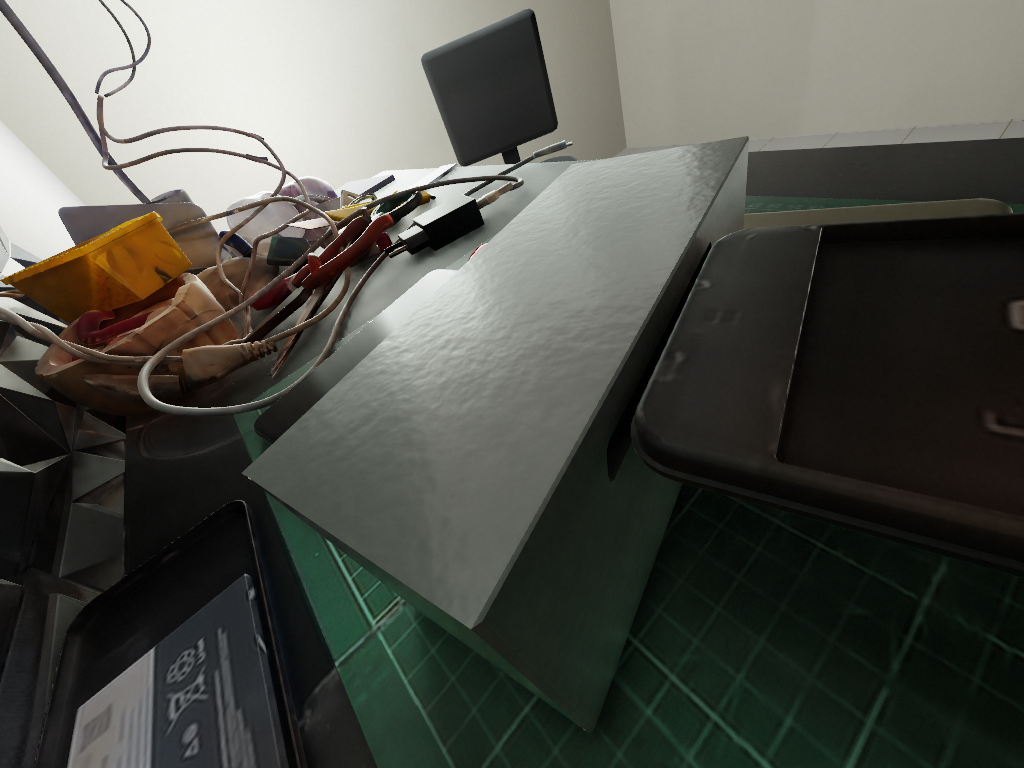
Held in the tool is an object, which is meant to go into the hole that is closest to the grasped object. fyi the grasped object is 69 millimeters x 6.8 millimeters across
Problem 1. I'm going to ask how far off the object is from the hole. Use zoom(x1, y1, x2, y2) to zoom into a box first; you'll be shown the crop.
zoom(444, 20, 1024, 600)
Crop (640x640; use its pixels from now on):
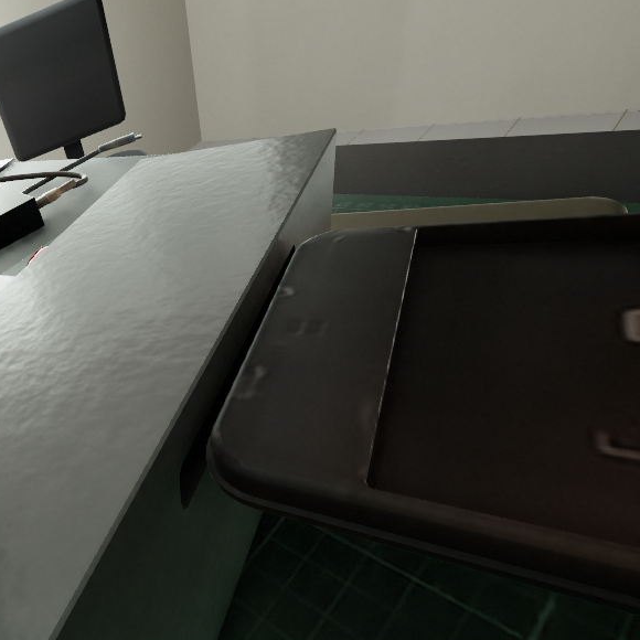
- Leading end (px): (254, 336)
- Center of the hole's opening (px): (250, 352)
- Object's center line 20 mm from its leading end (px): (383, 344)
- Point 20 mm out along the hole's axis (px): (370, 363)
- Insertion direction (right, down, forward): [-0.80, -0.17, 0.57]
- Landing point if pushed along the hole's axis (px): (246, 335)
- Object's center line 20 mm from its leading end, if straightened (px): (383, 346)

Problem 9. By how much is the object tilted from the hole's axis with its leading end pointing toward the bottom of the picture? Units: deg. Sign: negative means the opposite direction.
0.7

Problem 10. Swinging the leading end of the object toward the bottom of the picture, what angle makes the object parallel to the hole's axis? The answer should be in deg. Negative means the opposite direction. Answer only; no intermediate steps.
-0.7

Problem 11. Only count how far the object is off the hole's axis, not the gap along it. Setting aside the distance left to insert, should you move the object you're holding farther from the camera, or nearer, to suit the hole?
Farther

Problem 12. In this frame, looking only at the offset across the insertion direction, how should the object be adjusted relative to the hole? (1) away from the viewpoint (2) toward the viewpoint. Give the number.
1

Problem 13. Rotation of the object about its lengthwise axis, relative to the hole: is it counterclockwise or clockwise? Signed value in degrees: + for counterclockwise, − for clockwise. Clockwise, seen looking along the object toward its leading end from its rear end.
0.6

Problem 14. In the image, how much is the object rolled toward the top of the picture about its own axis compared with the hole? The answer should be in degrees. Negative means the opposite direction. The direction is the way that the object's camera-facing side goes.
-0.6

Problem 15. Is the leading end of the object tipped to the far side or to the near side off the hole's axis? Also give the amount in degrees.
Near side, 0.2°
